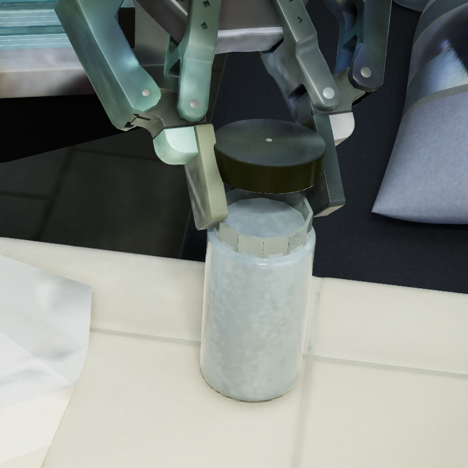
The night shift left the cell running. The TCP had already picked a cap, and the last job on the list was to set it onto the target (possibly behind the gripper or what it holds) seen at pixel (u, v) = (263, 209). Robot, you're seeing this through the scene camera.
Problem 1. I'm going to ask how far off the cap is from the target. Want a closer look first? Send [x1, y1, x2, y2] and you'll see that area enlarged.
[210, 100, 390, 280]
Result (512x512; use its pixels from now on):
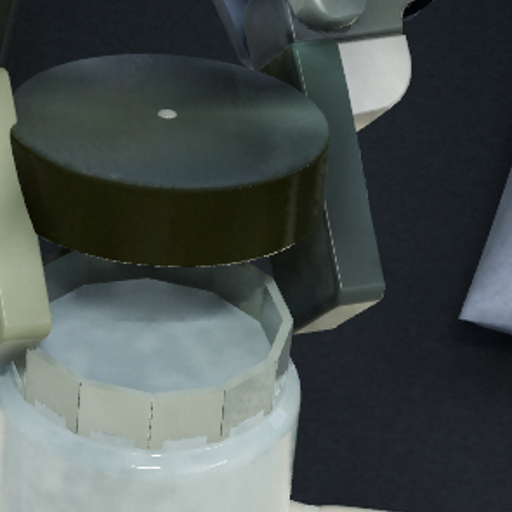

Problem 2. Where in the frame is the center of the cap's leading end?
[161, 197]

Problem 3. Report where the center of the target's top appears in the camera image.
[152, 313]

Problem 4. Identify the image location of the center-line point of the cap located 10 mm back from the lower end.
[166, 130]

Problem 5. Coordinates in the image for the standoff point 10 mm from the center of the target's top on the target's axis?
[157, 253]

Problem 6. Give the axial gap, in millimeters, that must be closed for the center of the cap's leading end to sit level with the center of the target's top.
11.5 mm

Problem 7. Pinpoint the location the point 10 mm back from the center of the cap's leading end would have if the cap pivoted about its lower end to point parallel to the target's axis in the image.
[166, 137]

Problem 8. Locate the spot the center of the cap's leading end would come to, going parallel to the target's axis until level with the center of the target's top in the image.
[155, 266]

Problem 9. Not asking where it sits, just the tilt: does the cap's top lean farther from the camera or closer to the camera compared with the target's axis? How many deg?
10° farther

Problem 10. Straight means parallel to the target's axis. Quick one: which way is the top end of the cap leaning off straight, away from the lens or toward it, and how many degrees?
Away from the lens, 10°

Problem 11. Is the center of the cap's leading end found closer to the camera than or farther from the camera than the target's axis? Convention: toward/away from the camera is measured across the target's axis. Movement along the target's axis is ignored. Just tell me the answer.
farther

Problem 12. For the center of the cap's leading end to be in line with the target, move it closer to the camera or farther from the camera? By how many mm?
10.9 mm closer
